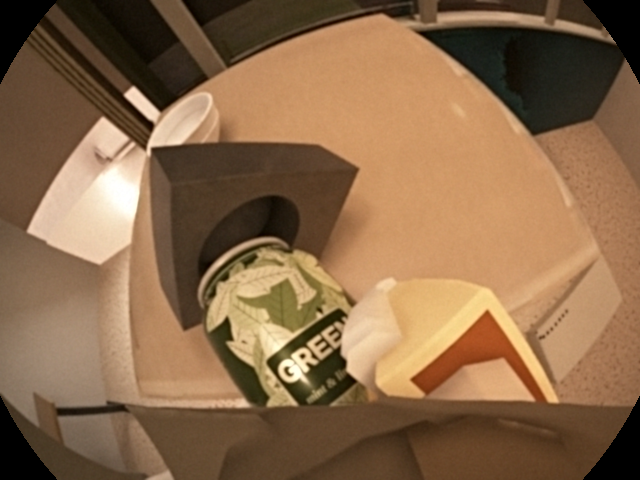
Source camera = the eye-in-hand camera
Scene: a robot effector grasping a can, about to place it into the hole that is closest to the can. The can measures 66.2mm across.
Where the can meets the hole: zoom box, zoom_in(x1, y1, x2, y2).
zoom_in(170, 110, 540, 480)
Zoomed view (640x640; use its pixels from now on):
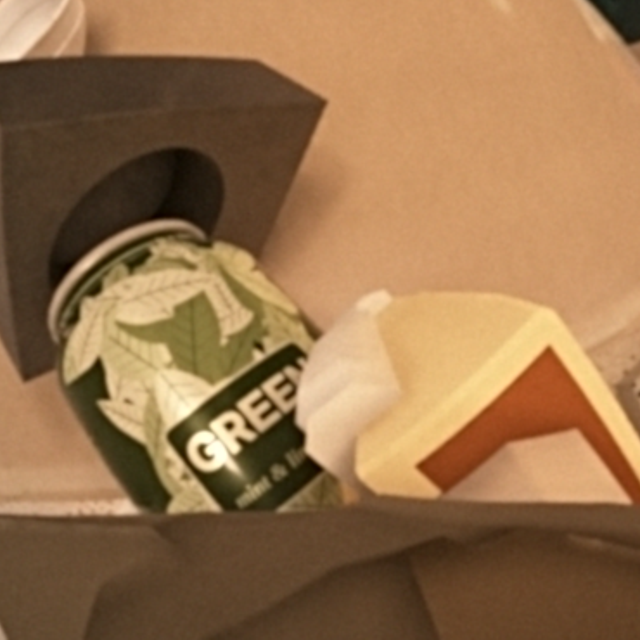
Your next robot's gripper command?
Tilt the can's back end 3 deg right, pivoting on its leading end. Move the can 13 mm right and 4 mm away from the camera. Then push it straight in.
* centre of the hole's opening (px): (144, 240)
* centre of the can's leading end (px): (131, 290)
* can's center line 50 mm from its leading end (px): (235, 426)
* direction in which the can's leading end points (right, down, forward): [-0.64, -0.63, 0.44]
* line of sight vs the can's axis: 59 deg
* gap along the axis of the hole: 14 mm
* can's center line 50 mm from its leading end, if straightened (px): (244, 419)
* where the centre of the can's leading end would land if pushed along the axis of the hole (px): (108, 261)
